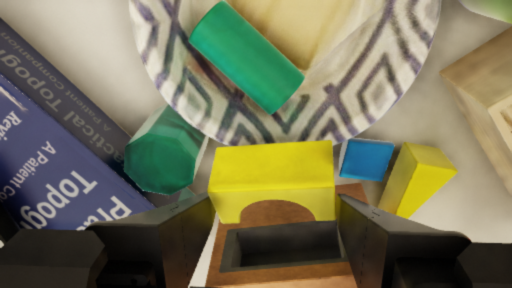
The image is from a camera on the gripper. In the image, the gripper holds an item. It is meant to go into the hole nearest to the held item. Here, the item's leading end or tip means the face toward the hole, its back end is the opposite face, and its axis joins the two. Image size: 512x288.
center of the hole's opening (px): (286, 243)
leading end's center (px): (278, 199)
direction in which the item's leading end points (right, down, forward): [0.18, 0.67, 0.72]
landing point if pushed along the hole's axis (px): (285, 243)
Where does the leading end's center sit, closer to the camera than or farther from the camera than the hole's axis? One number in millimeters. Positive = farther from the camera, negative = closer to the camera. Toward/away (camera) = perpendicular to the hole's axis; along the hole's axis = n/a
1
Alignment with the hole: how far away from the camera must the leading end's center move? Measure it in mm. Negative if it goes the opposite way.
-1
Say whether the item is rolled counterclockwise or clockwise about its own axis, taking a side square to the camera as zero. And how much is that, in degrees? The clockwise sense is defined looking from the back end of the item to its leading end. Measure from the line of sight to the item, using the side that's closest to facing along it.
clockwise, 13 degrees
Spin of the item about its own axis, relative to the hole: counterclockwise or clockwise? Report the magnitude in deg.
clockwise, 5 degrees
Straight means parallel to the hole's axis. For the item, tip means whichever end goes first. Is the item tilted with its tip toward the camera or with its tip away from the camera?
It's tilted 21° with its tip away from the camera.
